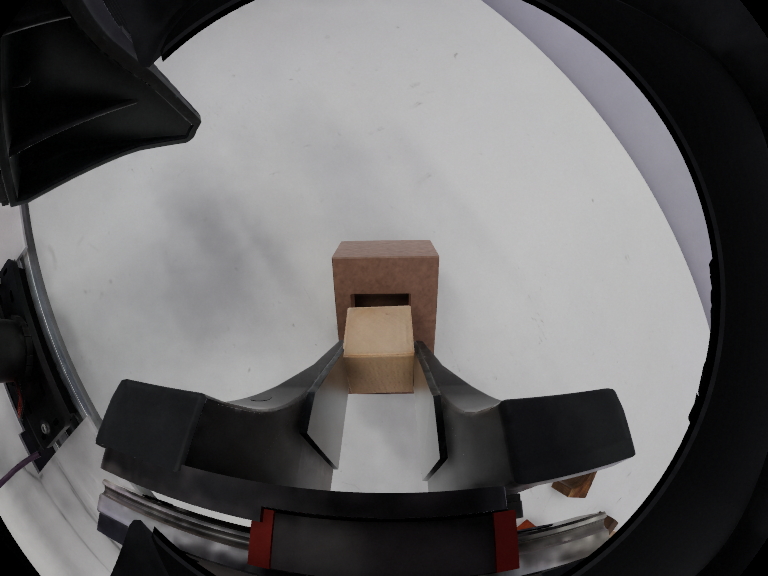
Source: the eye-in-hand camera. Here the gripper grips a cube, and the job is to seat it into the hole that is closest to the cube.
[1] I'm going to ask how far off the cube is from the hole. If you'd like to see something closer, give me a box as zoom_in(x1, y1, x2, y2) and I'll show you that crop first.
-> zoom_in(280, 240, 450, 410)
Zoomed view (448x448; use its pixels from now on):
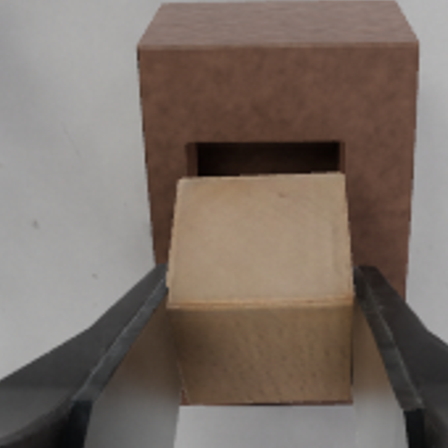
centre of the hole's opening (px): [266, 212]
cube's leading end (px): [265, 229]
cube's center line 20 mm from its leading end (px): [264, 311]
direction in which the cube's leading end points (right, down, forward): [0.00, -0.65, 0.76]
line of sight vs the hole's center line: 28 degrees

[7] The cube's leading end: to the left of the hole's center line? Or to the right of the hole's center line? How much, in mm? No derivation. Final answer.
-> 0 mm

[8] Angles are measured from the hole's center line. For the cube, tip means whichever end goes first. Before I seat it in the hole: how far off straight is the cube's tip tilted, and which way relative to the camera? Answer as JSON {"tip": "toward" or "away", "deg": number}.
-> {"tip": "toward", "deg": 19}

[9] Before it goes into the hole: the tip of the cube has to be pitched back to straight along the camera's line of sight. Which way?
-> Away from the lens

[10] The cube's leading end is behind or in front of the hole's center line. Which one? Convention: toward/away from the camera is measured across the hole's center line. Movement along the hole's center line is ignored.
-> in front

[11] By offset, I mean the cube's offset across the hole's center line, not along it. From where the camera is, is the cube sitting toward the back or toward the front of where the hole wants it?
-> front

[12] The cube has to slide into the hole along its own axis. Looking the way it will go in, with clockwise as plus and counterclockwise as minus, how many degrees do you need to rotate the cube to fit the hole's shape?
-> +2°
